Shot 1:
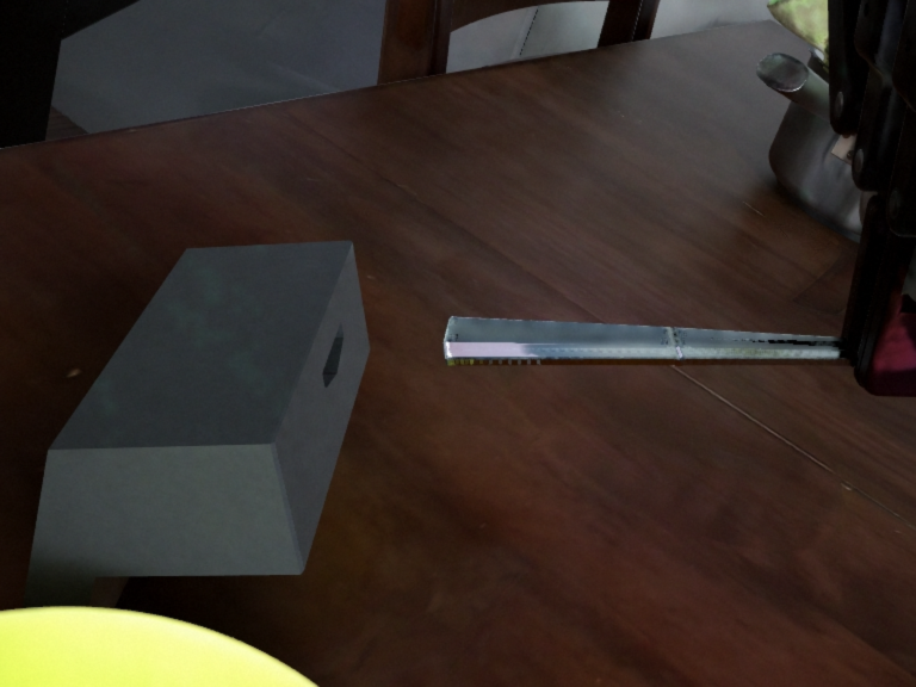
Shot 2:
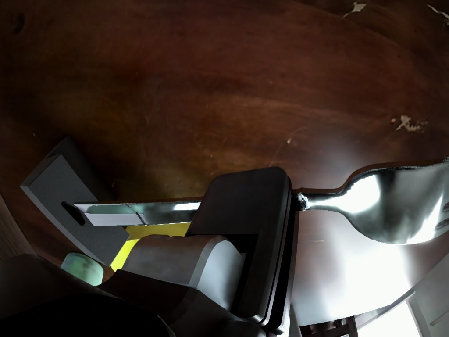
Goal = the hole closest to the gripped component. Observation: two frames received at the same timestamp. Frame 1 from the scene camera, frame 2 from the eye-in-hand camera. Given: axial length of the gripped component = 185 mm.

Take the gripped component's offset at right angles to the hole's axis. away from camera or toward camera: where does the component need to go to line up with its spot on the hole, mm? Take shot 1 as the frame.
toward camera, 2 mm
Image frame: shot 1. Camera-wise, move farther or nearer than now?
Nearer
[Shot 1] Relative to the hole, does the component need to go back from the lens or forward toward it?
Forward toward the lens, 2 mm.
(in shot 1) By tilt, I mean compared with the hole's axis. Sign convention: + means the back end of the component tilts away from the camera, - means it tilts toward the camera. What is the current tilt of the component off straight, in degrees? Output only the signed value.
+5
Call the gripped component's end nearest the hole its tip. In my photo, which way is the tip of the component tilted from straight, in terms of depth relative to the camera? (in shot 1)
Toward the camera
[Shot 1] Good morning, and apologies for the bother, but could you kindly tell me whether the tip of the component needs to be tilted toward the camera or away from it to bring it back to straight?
Away
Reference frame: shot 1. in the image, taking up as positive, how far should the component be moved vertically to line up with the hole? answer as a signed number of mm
-3 mm
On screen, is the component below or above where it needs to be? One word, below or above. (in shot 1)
above
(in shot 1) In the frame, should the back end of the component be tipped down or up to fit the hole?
up
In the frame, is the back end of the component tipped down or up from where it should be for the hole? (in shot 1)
down
